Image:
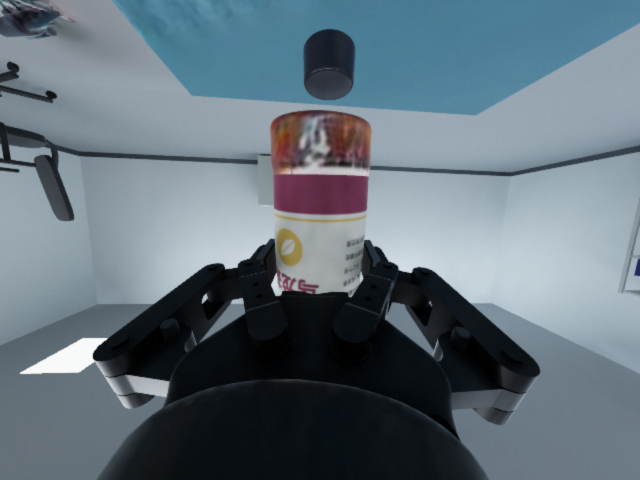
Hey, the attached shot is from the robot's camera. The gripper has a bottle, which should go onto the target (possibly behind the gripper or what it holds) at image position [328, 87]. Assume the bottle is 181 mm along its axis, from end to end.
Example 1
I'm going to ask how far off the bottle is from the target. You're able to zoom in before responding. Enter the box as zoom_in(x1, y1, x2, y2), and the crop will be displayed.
zoom_in(170, 0, 490, 320)
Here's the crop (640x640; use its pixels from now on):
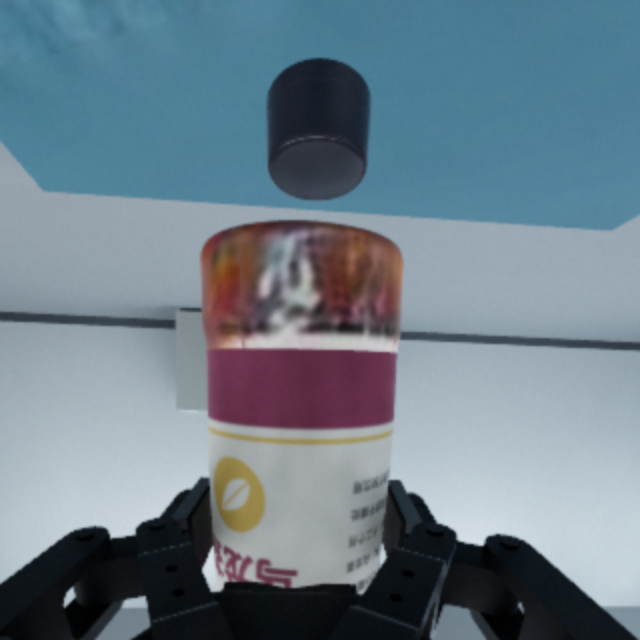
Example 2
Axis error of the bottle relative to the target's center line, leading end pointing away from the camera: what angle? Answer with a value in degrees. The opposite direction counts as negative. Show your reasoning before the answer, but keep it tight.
If it were straight, the bottle would be seen about 66° from end-on
It's seen about 76° from end-on
Its back end leans 76 - 66 = 10° farther from the camera, so its leading end points closer to the camera
Answer: -10
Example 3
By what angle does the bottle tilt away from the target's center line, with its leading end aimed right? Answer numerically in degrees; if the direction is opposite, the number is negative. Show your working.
Leading end at (301, 248)
50 mm back along its center line: (299, 408)
If it were straight, that would be at (297, 408)
The difference has a component of 1.4 px right
At about 2.92 px/mm, that's 1.4 / 2.92 = 0.5 mm
Its back end leans asin(0.5 / 50) = 1° that way, so its leading end points left
Answer: -1
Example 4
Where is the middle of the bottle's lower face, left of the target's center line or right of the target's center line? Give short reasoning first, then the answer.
Leading end at (301, 248), target at (316, 174)
Gap along the axis ≈ 20.4 mm
Pushed straight on, it lands at (303, 177)
Its miss has a component of 12.9 px left
Scale that way ≈ 3.26 px/mm
Offset = 12.9 / 3.26 = 4.0 mm
Answer: Left
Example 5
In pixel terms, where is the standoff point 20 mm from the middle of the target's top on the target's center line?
(314, 244)
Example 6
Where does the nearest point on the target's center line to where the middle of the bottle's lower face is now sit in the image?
(314, 245)
